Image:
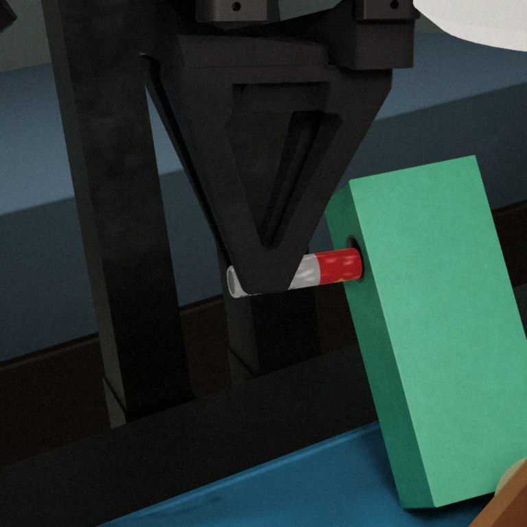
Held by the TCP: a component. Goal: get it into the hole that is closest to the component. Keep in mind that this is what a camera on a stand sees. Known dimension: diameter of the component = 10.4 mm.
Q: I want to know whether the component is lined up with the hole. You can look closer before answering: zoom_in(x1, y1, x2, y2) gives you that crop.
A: zoom_in(270, 190, 400, 320)
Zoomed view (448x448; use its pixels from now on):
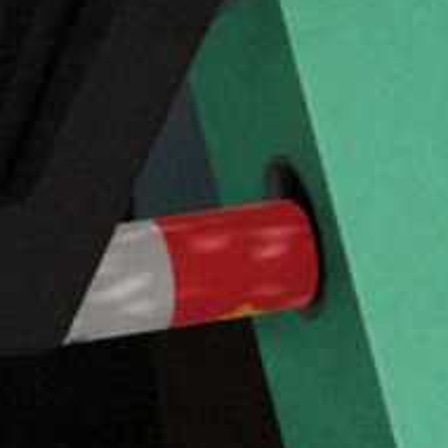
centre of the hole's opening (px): (294, 237)
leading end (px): (310, 250)
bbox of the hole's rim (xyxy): [265, 162, 324, 312]
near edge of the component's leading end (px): (327, 246)
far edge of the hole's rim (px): (270, 242)
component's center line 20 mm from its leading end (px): (111, 281)
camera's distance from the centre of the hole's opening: 44.3 cm
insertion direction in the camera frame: [0.94, -0.20, 0.26]
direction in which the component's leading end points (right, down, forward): [0.96, -0.14, 0.26]
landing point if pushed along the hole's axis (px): (315, 249)
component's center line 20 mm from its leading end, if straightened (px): (113, 293)
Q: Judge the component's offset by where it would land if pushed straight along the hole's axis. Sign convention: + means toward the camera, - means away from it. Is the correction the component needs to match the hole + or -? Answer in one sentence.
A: The correction is -.
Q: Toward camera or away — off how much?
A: 5.2 mm toward the camera.
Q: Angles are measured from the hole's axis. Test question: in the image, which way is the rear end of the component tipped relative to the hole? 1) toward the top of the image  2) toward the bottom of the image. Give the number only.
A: 1
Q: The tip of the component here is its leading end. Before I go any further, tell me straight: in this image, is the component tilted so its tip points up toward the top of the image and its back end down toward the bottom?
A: No
